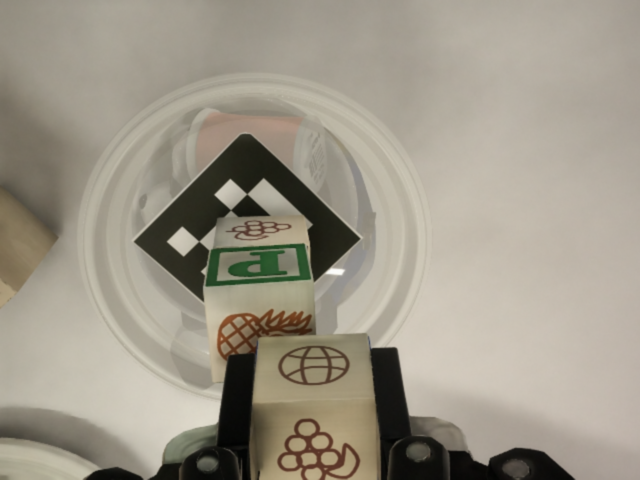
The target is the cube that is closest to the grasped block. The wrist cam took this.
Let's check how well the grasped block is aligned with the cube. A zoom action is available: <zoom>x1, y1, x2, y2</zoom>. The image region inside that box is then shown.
<zoom>50, 90, 440, 480</zoom>
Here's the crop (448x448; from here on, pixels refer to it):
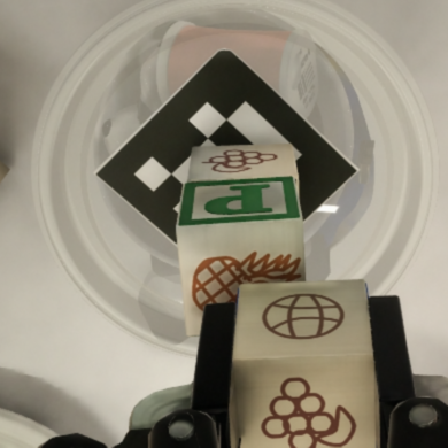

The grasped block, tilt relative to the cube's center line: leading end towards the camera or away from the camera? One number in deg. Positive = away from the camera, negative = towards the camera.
-3.9

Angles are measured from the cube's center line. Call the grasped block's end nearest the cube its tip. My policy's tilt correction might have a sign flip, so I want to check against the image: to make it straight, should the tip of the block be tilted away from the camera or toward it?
The tip should be tilted away from the camera.

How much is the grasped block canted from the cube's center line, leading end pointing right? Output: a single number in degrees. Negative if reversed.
3.8

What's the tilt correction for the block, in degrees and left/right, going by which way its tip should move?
3.8° left

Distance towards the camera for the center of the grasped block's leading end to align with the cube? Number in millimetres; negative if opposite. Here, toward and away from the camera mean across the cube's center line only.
13.4

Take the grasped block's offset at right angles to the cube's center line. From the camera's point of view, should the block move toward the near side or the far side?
Toward the near side.
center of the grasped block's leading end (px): [304, 334]
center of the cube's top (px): [243, 279]
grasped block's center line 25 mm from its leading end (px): [306, 402]
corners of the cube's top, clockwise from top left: [174, 225], [303, 216], [308, 329], [185, 339]
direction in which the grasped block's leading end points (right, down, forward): [-0.02, -0.40, 0.92]
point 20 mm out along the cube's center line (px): [244, 321]
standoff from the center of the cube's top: 5.0 mm
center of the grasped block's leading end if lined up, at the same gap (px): [243, 289]
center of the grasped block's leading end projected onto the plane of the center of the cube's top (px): [302, 323]
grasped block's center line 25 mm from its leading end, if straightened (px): [313, 394]
